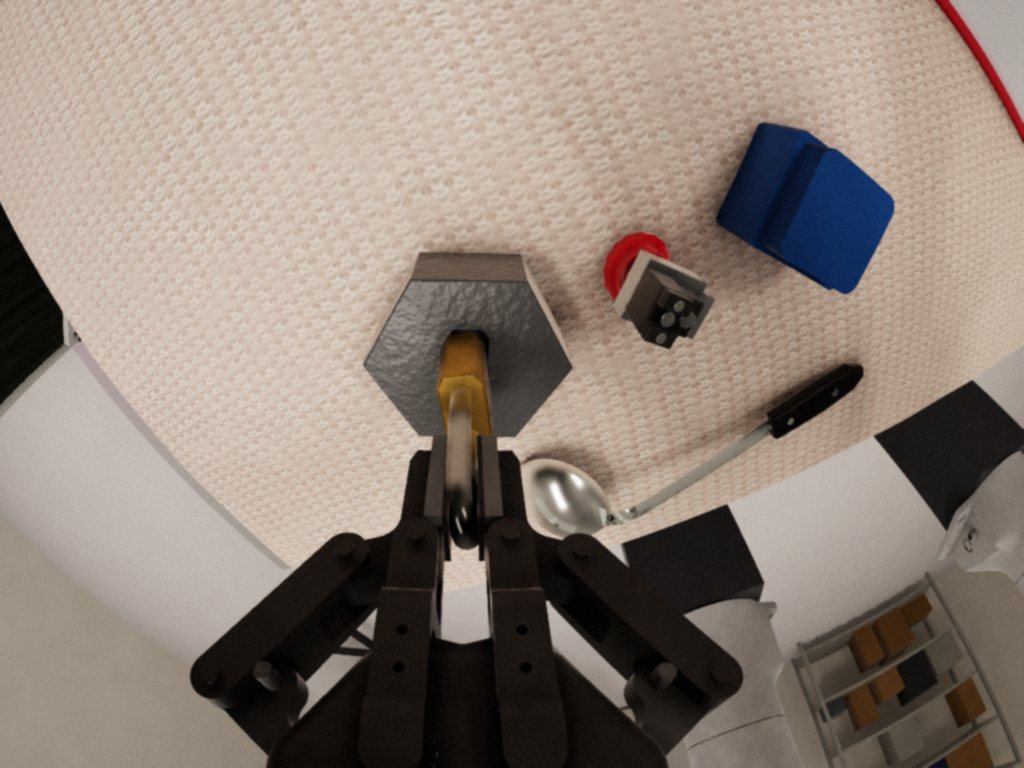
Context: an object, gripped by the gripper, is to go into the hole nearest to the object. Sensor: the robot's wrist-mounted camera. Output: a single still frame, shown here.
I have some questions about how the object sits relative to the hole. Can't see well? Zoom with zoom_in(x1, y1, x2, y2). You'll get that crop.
zoom_in(310, 270, 680, 640)
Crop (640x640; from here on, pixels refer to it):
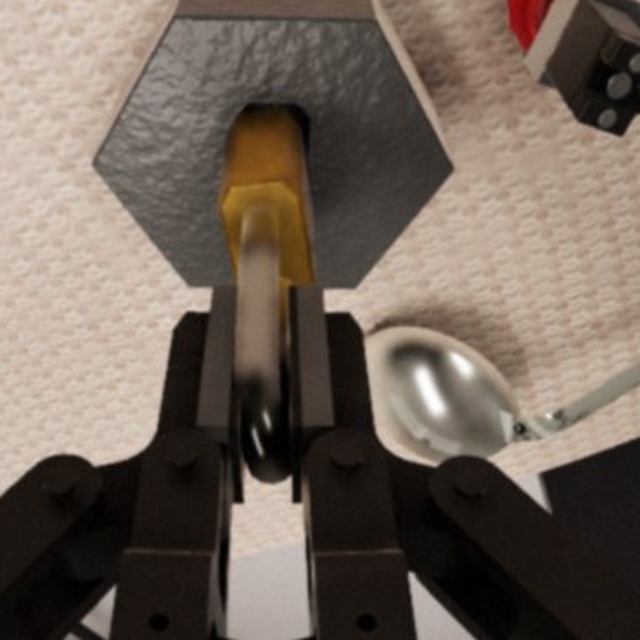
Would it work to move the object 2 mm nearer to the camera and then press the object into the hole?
Not yet. That move goes the wrong way. Turn the object 9° clockwise, as seen from its rear end. Move the object 2 mm further from the camera. Then slide it straight in.
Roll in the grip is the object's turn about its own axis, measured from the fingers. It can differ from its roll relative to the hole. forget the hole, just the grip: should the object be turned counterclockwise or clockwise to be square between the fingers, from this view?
clockwise
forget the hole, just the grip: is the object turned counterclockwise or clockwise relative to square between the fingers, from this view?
counterclockwise
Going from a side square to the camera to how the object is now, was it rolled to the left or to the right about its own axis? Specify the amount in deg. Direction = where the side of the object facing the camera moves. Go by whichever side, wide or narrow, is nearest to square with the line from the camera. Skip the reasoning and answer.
10° left
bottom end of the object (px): (270, 170)
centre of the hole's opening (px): (272, 168)
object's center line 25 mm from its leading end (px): (269, 230)
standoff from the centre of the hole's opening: 4 mm
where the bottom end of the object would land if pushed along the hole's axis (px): (270, 162)
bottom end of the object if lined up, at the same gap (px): (272, 175)
